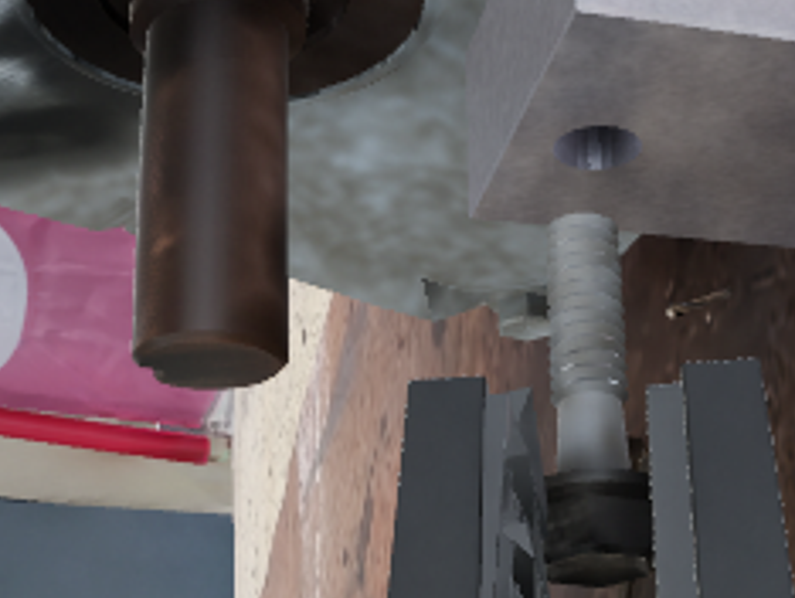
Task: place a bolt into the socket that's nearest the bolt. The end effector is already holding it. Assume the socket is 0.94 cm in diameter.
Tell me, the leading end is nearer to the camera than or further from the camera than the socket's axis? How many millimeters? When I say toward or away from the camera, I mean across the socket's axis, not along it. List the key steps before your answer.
Leading end at (582, 232), socket at (597, 148)
Gap along the axis ≈ 7.9 mm
Pushed straight in, it lands at (578, 166)
Its miss has a component of 17.3 px further from the camera
Scale that way ≈ 4.48 px/mm
Offset = 17.3 / 4.48 = 3.9 mm
Answer: Further, 3.9 mm

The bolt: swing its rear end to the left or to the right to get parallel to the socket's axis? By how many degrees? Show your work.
Leading end at (582, 232)
30 mm back along its center line: (594, 499)
If it were straight, that would be at (595, 510)
The difference has a component of 0.0 px to the left
At about 10.36 px/mm, that's 0.0 / 10.36 = 0.0 mm
Its rear end leans asin(0.0 / 30) = 0° that way
Answer: 0°

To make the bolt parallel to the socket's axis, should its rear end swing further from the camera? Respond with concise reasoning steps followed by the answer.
Leading end at (582, 232)
30 mm back along its center line: (594, 499)
If it were straight, that would be at (595, 510)
The difference has a component of 8.9 px nearer to the camera
At about 2.64 px/mm, that's 8.9 / 2.64 = 3.4 mm
Its rear end leans asin(3.4 / 30) = 7° that way, so its leading end points further from the camera
Answer: Yes
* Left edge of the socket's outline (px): (552, 150)
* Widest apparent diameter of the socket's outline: 90 px
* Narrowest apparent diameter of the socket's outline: 44 px
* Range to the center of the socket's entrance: 15.3 cm
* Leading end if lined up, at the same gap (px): (601, 215)
